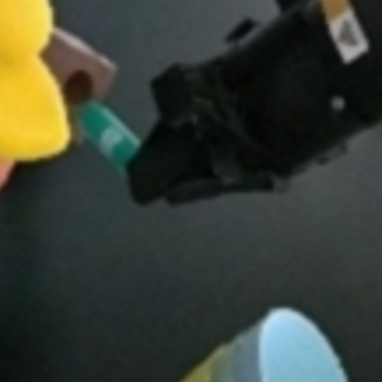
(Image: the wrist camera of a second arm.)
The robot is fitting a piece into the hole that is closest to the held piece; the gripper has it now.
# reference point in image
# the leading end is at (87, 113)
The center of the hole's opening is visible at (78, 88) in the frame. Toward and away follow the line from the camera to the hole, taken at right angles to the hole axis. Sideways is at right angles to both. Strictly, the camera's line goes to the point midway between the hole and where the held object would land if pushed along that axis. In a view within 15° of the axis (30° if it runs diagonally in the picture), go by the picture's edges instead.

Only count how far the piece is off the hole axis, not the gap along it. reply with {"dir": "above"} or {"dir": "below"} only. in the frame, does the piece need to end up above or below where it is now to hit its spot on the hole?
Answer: {"dir": "above"}

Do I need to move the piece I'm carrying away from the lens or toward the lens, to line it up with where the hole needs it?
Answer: I need to move it toward the lens.

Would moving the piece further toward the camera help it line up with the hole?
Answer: Yes

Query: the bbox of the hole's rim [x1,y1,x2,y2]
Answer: [63, 70, 93, 105]

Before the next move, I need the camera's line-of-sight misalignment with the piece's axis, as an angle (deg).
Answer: 48°

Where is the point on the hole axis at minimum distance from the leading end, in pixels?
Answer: (83, 92)

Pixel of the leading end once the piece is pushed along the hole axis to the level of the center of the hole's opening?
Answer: (82, 109)
